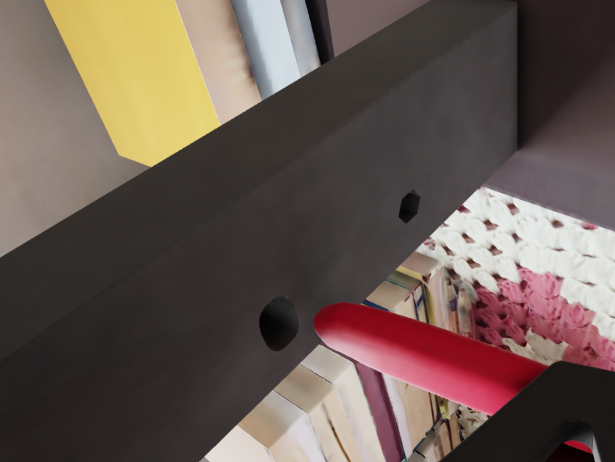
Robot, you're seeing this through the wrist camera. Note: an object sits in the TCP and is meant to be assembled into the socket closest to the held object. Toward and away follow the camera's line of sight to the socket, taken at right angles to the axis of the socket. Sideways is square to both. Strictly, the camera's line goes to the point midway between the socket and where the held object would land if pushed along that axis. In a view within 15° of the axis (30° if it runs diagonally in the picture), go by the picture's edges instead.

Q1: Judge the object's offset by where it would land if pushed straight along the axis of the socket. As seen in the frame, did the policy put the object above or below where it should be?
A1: Above
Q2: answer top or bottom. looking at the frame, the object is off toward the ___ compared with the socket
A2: top
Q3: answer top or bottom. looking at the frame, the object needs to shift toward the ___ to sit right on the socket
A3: bottom
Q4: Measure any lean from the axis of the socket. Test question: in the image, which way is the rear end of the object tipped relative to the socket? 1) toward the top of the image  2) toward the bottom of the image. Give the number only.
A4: 1
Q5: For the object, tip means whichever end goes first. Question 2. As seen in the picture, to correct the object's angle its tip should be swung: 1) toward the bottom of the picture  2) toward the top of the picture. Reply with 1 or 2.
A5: 2
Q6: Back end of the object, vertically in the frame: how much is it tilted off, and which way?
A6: 7°, up
